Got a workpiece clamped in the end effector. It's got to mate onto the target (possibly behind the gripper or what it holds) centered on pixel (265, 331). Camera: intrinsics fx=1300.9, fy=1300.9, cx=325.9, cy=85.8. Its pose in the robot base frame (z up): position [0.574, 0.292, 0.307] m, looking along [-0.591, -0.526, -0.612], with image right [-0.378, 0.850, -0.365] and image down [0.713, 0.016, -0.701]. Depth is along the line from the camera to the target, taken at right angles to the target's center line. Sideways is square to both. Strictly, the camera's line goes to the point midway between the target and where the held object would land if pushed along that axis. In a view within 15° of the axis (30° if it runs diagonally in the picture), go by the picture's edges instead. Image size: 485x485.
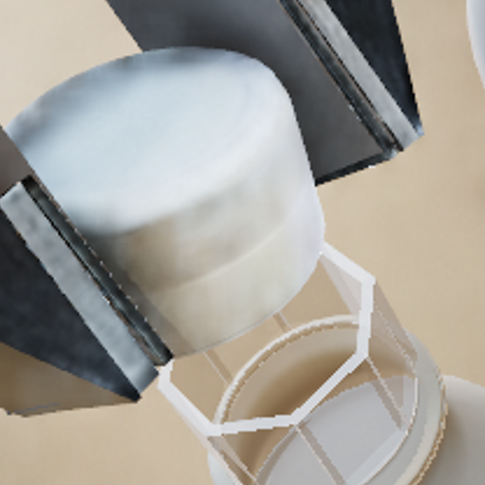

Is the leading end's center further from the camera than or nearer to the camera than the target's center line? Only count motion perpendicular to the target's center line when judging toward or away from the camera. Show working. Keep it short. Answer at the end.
Leading end at (178, 260), target at (265, 331)
Gap along the axis ≈ 13.0 mm
Pushed straight on, it lands at (228, 331)
Its miss has a component of 21.6 px further from the camera
Scale that way ≈ 6.36 px/mm
Offset = 21.6 / 6.36 = 3.4 mm
Answer: further
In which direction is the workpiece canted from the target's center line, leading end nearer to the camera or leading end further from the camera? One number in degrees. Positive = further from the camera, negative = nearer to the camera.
-5
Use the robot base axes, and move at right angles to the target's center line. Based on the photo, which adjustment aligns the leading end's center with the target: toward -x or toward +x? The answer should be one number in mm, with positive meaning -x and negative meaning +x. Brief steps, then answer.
Move to the right ≈ 3.3 mm, along [-0.80, 0.60, 0.00]
Move further from the camera ≈ -3.4 mm, along [-0.60, -0.80, 0.00]
x: 3.3 × -0.8 + -3.4 × -0.6 = -0.6 mm
Answer: 0.6
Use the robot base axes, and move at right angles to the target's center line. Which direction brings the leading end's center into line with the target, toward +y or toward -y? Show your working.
Move to the right ≈ 3.3 mm, along [-0.80, 0.60, 0.00]
Move further from the camera ≈ -3.4 mm, along [-0.60, -0.80, 0.00]
y: 3.3 × 0.6 + -3.4 × -0.8 = 4.7 mm
Answer: +y
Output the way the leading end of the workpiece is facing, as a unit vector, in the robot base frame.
[0.23, -0.07, -0.97]
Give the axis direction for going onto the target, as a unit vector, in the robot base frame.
[0.00, 0.00, -1.00]
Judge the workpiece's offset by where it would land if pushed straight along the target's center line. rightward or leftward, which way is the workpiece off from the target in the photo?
leftward
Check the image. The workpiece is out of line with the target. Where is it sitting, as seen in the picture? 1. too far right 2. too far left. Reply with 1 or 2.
2
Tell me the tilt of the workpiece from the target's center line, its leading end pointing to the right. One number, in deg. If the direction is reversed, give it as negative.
-13
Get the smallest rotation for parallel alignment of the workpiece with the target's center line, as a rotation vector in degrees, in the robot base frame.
[4, 13, 0]
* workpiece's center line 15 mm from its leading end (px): (139, 145)
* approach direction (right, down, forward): [0.37, 0.70, 0.61]
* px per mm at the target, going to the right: 9.1
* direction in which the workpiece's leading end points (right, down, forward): [0.21, 0.84, 0.50]
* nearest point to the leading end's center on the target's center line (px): (216, 259)
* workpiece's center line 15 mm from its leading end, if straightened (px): (113, 167)
